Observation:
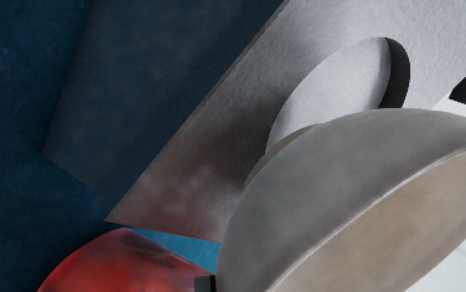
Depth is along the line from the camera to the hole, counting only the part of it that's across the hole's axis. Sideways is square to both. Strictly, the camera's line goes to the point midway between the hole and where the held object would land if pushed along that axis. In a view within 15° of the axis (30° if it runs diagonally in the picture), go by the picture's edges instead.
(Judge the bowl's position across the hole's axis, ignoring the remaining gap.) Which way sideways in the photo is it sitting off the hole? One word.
left
